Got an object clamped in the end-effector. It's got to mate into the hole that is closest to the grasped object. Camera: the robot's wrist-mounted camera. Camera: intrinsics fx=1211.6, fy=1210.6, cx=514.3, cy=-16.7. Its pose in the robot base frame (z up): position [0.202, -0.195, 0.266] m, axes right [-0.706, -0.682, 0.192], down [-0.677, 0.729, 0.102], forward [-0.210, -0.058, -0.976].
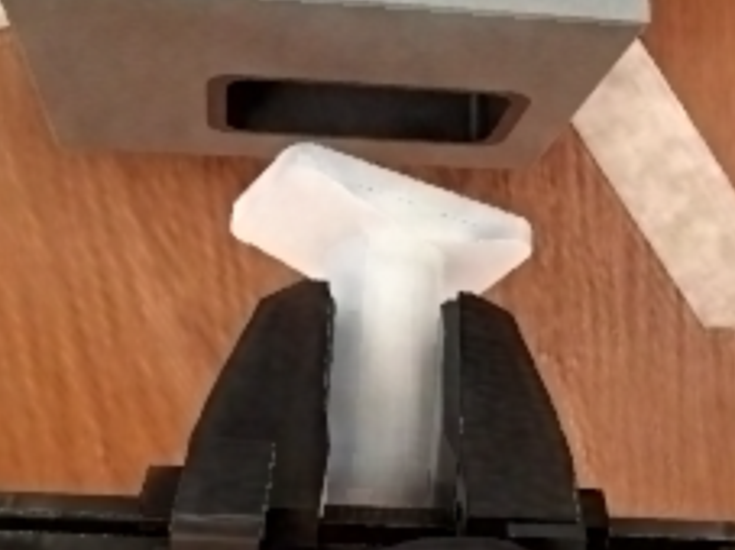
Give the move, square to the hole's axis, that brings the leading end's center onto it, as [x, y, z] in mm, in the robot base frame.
[0.3, 5.1, -6.4]
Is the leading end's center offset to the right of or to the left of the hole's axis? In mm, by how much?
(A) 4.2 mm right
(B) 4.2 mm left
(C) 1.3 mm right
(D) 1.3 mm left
A
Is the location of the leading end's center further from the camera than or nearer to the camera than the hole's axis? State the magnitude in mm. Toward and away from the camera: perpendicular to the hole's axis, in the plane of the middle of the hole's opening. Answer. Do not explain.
nearer, 7.0 mm
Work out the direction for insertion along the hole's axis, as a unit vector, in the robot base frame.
[0.53, -0.67, -0.51]
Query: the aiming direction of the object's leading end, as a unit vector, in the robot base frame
[0.37, -0.55, -0.75]
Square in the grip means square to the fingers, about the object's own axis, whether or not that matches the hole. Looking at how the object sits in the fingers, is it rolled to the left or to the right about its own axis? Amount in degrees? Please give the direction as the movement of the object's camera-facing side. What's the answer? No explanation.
right, 27 deg
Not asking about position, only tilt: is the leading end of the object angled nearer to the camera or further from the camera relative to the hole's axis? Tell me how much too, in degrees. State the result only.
further, 18 deg
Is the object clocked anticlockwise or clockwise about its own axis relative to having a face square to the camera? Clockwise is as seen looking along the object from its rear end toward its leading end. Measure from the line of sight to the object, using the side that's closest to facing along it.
clockwise
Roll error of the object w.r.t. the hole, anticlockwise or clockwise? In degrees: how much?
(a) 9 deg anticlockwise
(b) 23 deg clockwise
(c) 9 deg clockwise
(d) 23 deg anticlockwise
b
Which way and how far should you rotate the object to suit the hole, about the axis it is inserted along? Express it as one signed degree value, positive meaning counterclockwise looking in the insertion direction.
+23°
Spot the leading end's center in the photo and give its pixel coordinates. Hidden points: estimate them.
[385, 215]
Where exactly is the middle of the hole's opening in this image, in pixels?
[365, 113]
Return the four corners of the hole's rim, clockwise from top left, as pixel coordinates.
[226, 77], [516, 96], [484, 143], [225, 129]
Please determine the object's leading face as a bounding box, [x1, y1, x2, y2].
[225, 134, 541, 284]
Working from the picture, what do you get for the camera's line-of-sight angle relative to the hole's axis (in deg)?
71 deg
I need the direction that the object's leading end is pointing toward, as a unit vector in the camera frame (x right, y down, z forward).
[-0.03, -0.73, 0.68]
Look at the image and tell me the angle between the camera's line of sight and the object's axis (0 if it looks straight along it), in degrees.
58 deg
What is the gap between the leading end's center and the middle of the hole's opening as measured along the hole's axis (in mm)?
21.1 mm
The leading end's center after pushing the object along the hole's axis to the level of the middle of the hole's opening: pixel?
[389, 101]
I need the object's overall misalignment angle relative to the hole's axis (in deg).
18 deg
